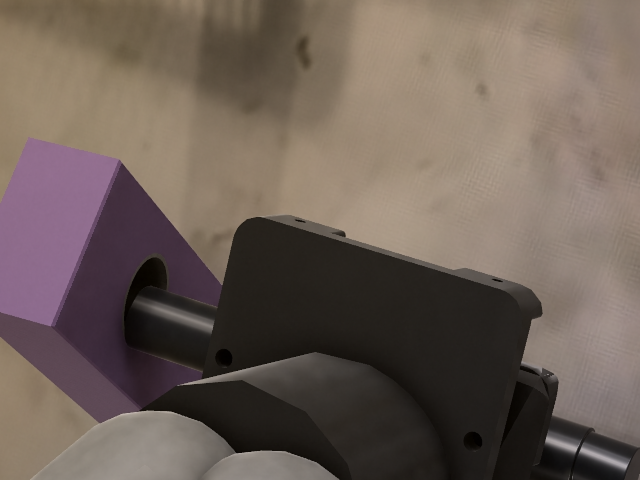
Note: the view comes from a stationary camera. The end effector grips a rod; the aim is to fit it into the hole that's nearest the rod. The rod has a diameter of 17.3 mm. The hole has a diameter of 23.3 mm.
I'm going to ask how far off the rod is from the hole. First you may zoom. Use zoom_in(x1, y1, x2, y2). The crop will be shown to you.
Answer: zoom_in(70, 210, 260, 400)
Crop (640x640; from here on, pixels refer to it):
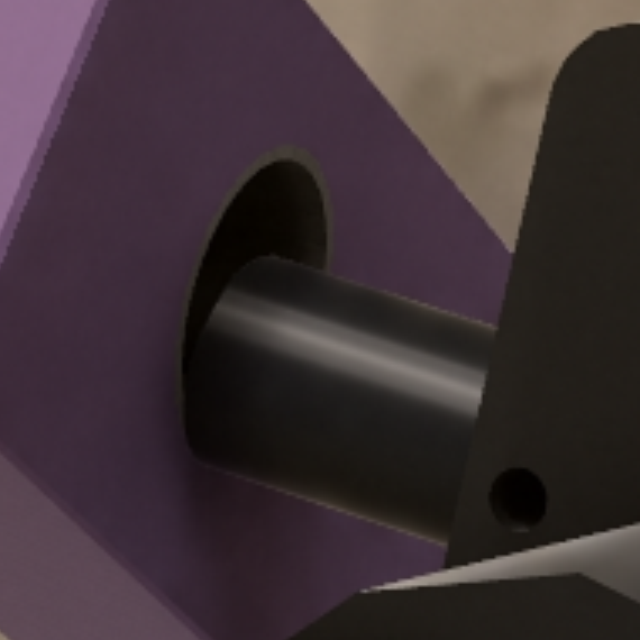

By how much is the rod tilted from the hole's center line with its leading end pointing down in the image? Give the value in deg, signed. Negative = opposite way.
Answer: -3

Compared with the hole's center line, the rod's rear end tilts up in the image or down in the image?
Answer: Down

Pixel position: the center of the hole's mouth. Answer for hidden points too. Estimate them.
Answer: [255, 303]

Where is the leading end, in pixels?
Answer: [240, 360]

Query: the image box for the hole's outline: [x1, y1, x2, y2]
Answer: [182, 159, 326, 448]

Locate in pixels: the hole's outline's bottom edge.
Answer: [216, 447]

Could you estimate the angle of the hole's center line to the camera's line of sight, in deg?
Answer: 65

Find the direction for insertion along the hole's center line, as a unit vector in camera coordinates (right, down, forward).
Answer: [-0.91, -0.23, 0.36]

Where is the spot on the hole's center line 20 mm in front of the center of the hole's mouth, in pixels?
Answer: [481, 364]

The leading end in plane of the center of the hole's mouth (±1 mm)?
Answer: Yes

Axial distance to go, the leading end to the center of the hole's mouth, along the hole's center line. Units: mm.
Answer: 1 mm

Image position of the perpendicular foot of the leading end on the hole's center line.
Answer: [264, 306]

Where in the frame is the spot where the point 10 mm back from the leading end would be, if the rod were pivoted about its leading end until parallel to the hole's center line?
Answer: [352, 391]

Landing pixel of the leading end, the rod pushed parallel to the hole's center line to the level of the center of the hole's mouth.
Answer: [230, 358]

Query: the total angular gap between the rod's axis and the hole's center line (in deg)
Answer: 3

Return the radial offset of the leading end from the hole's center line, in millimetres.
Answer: 5
